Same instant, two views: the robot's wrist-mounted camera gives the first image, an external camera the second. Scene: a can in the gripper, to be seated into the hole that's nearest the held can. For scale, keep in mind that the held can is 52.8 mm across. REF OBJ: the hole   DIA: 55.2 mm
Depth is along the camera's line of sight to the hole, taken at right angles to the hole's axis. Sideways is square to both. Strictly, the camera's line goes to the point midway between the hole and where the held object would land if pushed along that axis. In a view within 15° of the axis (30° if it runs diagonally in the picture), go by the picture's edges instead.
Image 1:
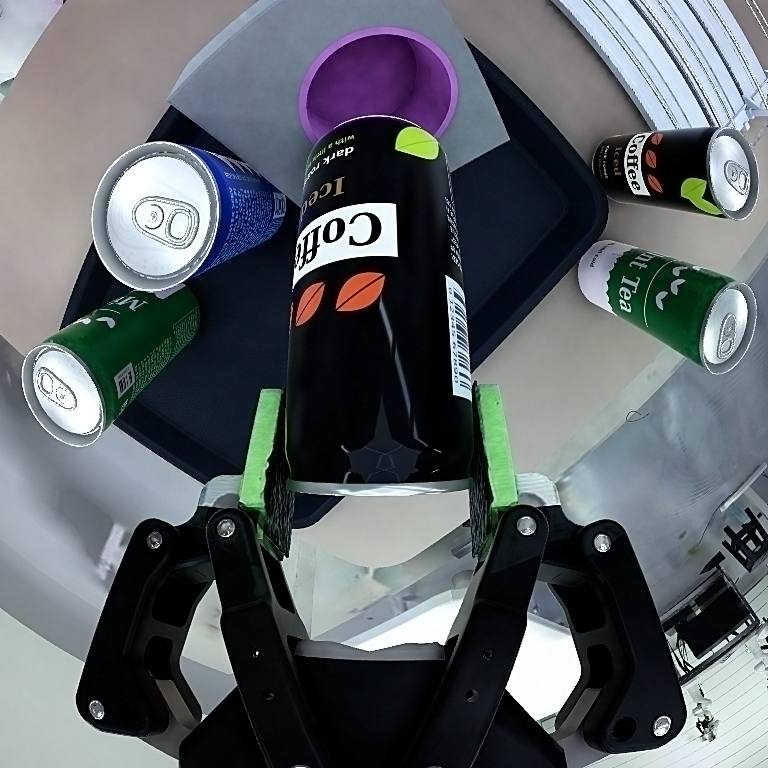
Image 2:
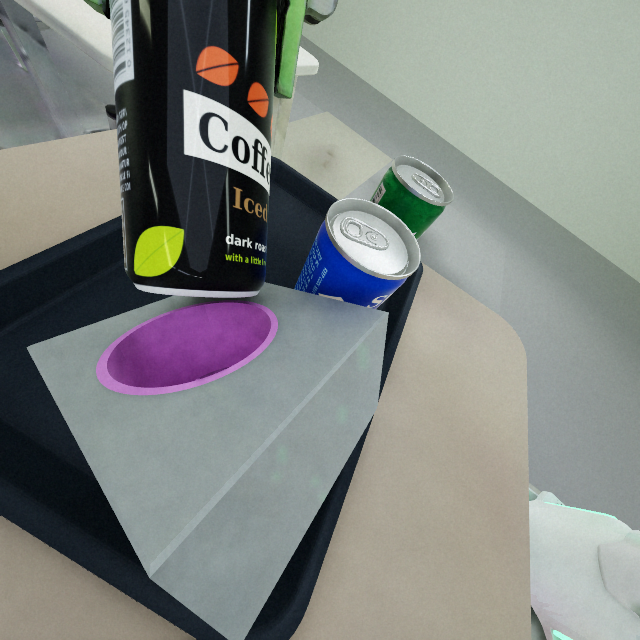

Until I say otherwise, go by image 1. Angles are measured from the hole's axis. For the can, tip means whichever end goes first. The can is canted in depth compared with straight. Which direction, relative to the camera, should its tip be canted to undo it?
Away from the camera
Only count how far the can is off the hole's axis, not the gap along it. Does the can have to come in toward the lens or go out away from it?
in
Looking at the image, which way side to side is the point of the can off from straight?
Right
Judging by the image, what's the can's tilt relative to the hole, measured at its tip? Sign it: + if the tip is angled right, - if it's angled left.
20°
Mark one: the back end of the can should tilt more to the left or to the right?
right
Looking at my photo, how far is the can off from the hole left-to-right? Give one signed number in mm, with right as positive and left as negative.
-13.7 mm
